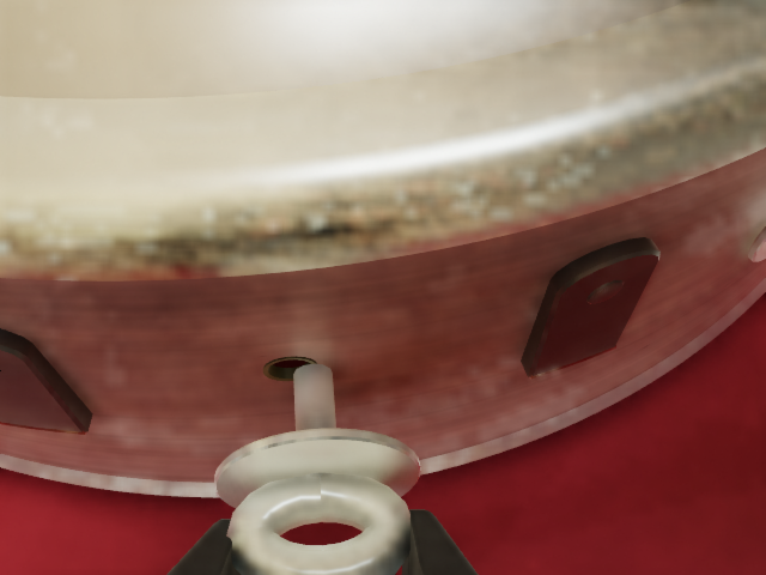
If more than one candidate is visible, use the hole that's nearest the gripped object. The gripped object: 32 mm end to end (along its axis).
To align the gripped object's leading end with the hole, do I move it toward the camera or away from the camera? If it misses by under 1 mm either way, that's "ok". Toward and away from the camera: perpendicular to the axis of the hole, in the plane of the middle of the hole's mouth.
ok

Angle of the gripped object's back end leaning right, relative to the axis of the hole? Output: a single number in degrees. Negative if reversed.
-1

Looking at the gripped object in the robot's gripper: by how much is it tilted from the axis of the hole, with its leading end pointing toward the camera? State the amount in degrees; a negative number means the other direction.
-6

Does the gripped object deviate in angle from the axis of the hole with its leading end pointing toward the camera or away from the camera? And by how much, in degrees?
away, 6°

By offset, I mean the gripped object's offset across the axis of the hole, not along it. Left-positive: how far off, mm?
-3.1 mm

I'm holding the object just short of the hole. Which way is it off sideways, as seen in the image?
Right.
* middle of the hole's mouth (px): [290, 370]
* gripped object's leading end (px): [313, 373]
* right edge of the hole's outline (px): [312, 368]
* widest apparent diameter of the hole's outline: 43 px
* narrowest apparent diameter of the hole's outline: 18 px
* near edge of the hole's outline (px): [289, 361]
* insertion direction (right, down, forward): [-0.11, -0.87, 0.49]
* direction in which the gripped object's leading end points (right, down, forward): [-0.10, -0.81, 0.58]

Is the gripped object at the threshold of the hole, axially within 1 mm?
yes
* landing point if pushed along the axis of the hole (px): [312, 369]
